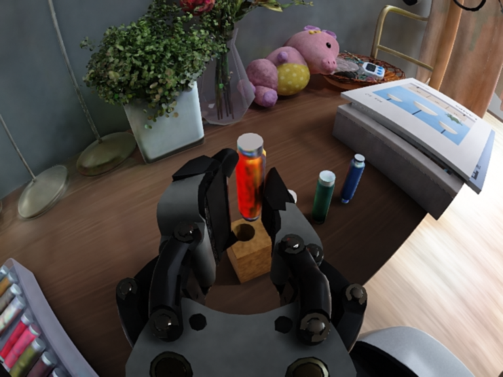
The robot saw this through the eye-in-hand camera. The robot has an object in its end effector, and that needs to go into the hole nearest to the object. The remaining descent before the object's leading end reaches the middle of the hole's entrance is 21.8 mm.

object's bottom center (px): (250, 214)
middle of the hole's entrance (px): (244, 232)
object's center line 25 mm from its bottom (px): (250, 191)
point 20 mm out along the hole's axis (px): (242, 216)
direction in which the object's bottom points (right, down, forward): [0.00, 0.62, 0.79]
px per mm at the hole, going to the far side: 1.1
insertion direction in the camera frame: [0.02, 0.69, 0.72]
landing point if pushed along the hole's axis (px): (251, 231)
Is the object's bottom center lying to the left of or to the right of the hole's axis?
right
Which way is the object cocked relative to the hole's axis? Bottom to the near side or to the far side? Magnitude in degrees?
6° to the far side
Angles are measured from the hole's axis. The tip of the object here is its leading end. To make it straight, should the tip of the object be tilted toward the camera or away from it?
The tip should be tilted 6° toward the camera.
